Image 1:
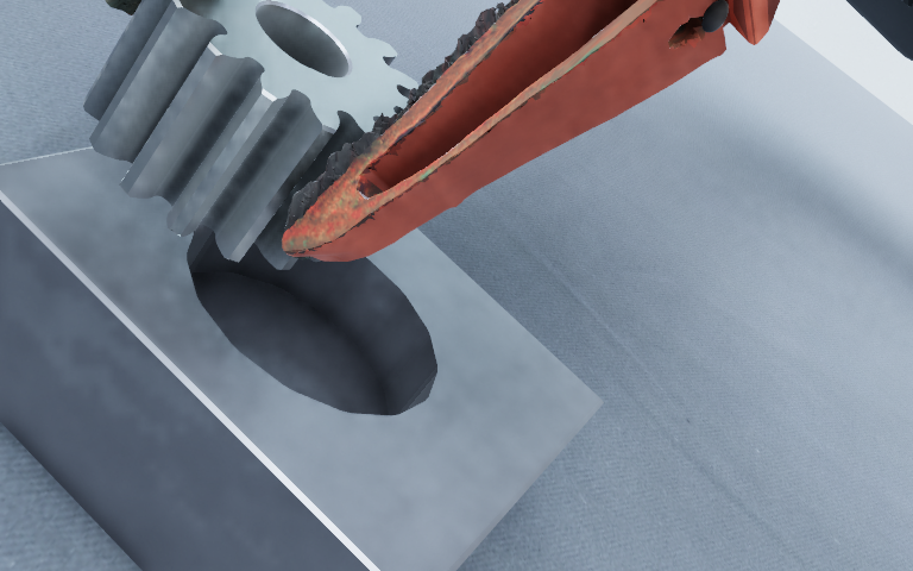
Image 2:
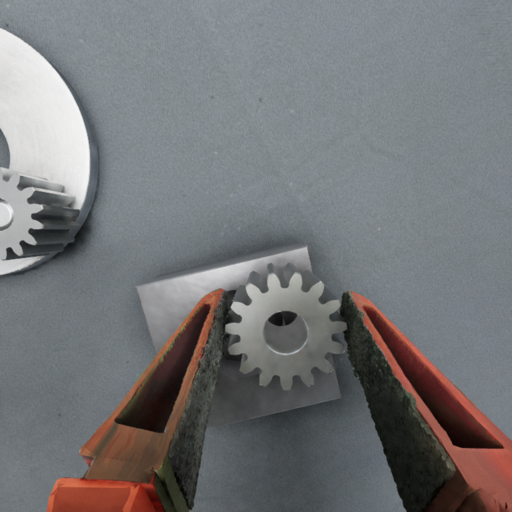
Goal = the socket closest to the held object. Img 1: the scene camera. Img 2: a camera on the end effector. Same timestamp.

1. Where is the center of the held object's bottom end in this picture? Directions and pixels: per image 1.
x=217, y=166
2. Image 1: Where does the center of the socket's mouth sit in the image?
x=318, y=306
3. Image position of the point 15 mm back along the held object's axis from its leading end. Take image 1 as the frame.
x=267, y=92
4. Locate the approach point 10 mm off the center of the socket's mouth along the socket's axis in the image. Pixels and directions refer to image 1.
x=350, y=262
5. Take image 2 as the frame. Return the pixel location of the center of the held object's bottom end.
x=280, y=309
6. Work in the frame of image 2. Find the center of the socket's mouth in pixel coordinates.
x=240, y=334
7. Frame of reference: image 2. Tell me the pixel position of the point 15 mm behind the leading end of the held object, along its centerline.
x=283, y=321
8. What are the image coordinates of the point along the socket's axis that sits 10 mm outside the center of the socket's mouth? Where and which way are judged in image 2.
x=239, y=343
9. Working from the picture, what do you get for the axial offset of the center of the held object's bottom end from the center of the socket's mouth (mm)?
13.6
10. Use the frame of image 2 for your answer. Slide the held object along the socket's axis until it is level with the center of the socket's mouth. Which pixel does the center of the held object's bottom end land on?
x=277, y=300
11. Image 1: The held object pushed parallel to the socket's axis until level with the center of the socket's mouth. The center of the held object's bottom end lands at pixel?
x=177, y=231
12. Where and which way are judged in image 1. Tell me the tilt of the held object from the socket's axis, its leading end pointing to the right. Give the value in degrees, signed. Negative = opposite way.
-2
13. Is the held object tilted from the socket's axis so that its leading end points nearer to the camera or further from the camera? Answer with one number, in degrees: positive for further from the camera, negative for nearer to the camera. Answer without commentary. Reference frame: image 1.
2
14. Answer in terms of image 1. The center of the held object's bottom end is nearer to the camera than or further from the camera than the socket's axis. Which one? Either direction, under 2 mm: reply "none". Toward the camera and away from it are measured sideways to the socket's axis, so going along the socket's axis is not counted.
Nearer
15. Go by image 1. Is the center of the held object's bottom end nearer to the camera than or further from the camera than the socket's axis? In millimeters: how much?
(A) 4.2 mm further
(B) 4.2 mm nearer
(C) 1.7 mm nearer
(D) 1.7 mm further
B
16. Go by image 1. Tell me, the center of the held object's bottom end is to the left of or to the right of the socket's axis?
Left
